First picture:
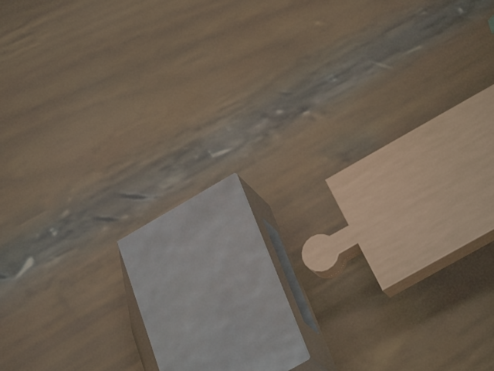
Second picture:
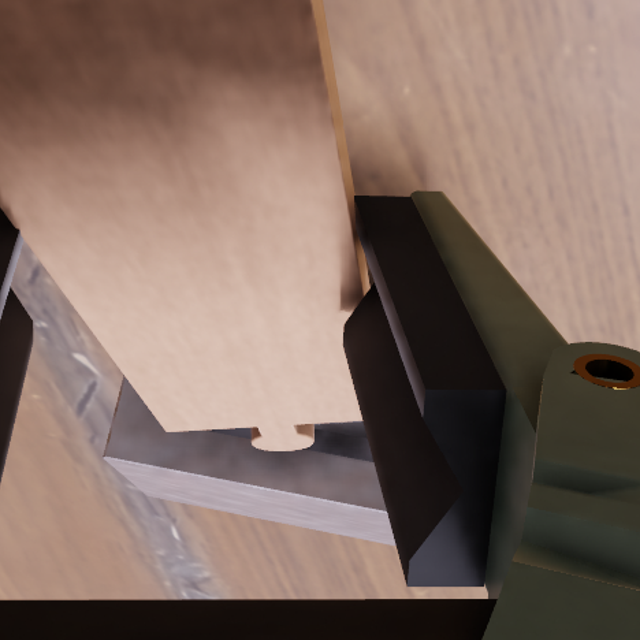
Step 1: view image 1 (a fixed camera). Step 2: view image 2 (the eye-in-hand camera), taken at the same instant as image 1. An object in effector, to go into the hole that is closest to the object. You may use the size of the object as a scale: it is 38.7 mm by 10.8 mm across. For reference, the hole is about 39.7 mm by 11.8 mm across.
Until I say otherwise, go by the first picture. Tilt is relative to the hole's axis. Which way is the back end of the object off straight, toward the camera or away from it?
Away from the camera, by 3°.
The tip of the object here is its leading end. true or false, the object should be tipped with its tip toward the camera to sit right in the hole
false
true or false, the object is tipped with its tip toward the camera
true
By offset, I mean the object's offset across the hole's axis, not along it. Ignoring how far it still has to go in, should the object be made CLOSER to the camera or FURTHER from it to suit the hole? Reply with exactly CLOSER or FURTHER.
FURTHER
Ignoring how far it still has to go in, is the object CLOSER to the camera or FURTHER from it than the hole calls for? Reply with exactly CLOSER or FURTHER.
CLOSER
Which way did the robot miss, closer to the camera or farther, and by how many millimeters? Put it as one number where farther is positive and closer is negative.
-3.6 mm
